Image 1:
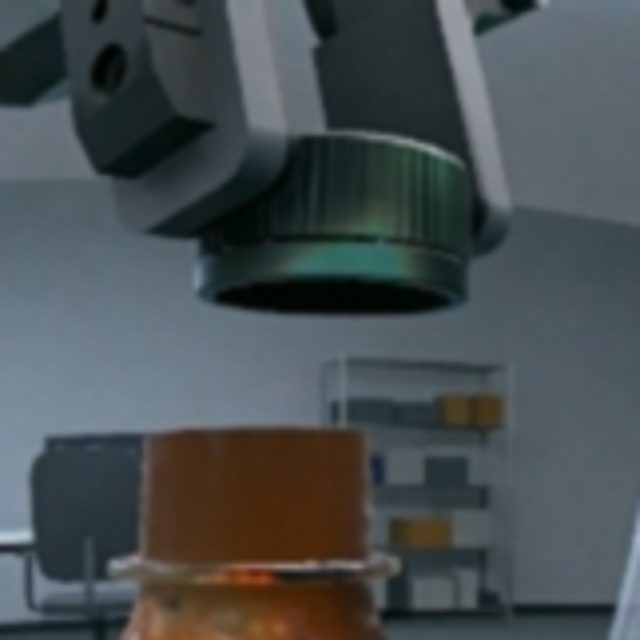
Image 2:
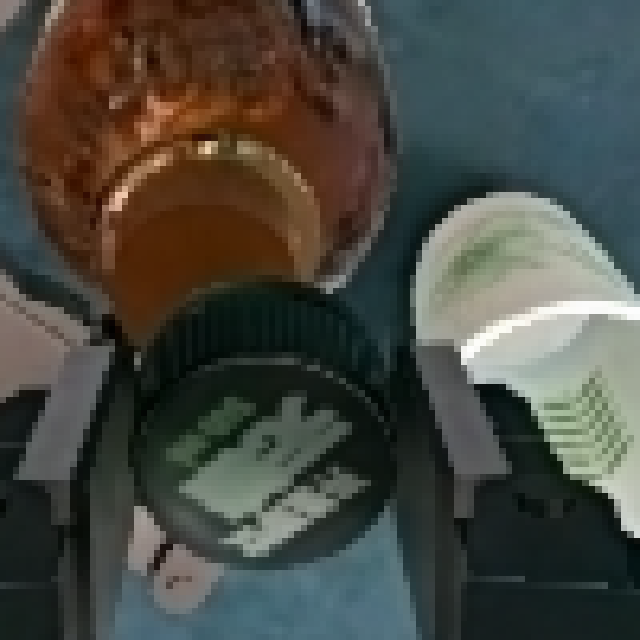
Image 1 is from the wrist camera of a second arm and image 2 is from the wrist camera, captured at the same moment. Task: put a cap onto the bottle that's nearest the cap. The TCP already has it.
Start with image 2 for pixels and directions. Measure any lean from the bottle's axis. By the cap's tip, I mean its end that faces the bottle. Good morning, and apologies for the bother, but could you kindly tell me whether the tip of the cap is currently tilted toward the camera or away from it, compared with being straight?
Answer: Toward

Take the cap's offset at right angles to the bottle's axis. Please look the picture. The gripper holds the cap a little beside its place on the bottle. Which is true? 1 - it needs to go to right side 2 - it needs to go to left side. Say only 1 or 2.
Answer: 2

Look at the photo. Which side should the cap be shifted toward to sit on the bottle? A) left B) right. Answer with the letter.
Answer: A

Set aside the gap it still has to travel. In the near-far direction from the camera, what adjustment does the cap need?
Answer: Move it nearer the camera.

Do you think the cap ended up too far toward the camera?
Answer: No
